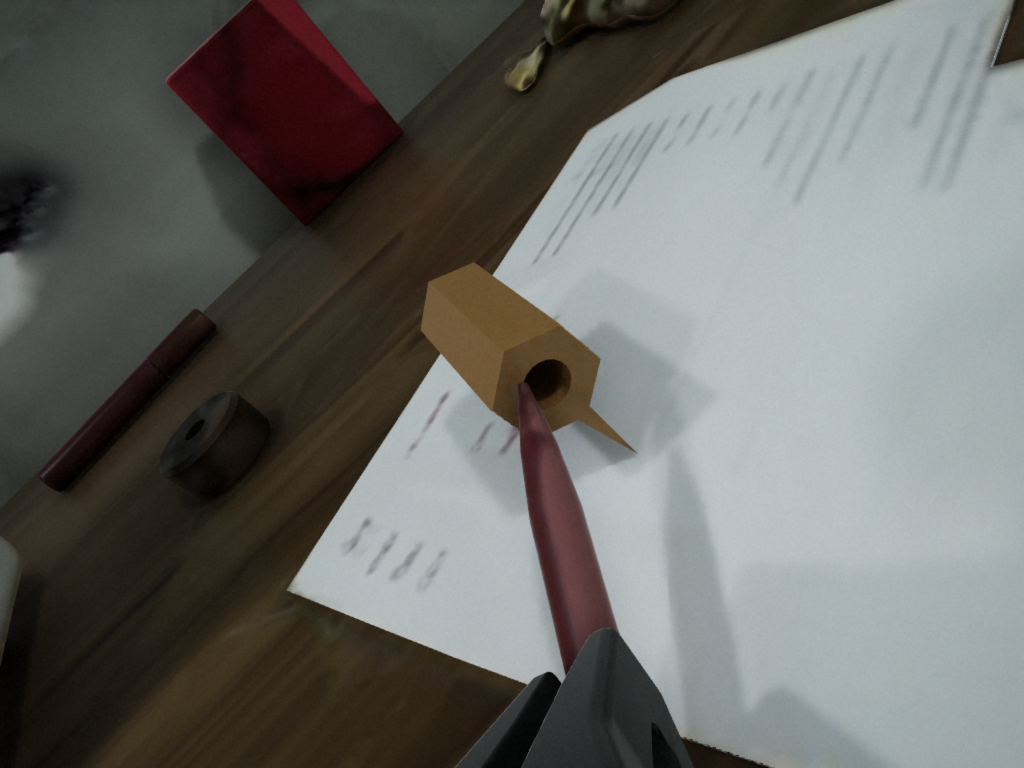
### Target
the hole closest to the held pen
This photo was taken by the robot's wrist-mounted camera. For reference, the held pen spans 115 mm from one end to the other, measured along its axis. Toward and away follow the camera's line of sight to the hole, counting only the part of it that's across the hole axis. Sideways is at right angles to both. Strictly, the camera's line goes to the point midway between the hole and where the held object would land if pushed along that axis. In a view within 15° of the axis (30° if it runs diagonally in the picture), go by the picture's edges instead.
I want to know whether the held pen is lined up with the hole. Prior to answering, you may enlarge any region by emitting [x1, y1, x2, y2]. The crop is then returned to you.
[400, 310, 600, 510]
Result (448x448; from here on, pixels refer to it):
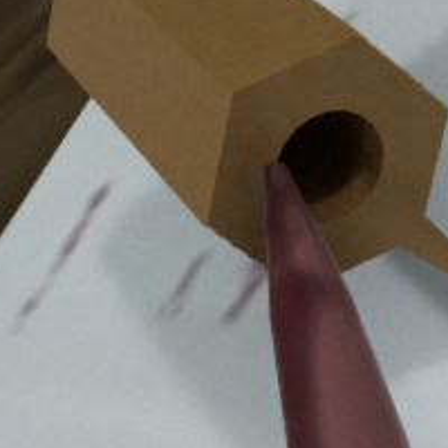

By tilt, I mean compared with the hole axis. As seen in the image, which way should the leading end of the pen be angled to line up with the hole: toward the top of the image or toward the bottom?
bottom

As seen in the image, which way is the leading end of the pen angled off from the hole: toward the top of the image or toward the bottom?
top

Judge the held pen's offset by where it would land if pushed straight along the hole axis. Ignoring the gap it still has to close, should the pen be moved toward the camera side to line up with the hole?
No

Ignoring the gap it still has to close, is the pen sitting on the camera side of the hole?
Yes
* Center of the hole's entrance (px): (329, 166)
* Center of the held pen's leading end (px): (273, 164)
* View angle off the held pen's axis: 49°
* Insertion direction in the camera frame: [-0.36, -0.36, 0.86]
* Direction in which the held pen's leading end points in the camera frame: [-0.18, -0.73, 0.66]
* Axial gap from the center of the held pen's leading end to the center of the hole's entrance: 1.6 mm
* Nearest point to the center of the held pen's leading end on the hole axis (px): (336, 173)
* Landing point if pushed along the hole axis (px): (266, 158)
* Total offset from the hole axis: 6.1 mm
